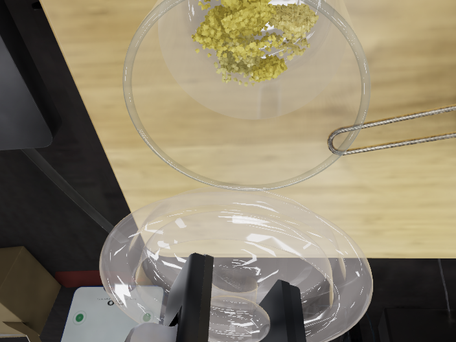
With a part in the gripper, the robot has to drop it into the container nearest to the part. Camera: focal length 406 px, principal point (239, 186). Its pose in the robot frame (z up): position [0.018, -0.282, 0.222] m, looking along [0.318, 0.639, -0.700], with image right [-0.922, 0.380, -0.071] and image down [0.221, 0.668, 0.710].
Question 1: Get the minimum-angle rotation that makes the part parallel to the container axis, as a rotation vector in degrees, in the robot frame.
[0, -1, 0]

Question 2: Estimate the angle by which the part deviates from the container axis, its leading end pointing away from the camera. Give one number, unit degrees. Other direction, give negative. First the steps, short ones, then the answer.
If it were straight, the part would be seen about 55° from end-on
It's seen about 55° from end-on
Its tail end leans 55 - 55 = 0°
Answer: 0

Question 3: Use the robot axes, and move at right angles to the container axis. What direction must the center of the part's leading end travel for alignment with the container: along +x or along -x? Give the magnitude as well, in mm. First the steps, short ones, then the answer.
Move right ≈ -2.7 mm, along [-0.90, 0.44, 0.00]
Move farther from the camera ≈ -37.9 mm, along [0.44, 0.90, 0.00]
x: -2.7 × -0.9 + -37.9 × 0.44 = -14.2 mm
Answer: -x, 14.2 mm

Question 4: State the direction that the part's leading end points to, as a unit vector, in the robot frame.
[-0.02, 0.01, -1.00]

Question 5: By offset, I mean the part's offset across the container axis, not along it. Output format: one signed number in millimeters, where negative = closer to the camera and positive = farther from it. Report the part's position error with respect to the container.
37.9

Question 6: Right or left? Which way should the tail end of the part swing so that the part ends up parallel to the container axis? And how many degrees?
Right, 1°

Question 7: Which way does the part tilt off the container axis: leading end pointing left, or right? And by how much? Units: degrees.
Right, 1°

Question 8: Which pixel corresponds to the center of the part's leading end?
(237, 253)

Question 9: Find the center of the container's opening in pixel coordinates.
(244, 107)

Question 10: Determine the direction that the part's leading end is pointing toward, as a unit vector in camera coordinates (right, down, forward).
[0.09, -0.71, 0.70]

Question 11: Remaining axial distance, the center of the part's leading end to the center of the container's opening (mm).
35.7 mm

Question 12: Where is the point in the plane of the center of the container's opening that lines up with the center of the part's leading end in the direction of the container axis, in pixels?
(244, 183)

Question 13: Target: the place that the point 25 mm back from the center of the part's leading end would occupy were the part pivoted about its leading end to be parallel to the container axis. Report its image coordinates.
(232, 319)

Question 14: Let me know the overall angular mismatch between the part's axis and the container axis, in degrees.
1°
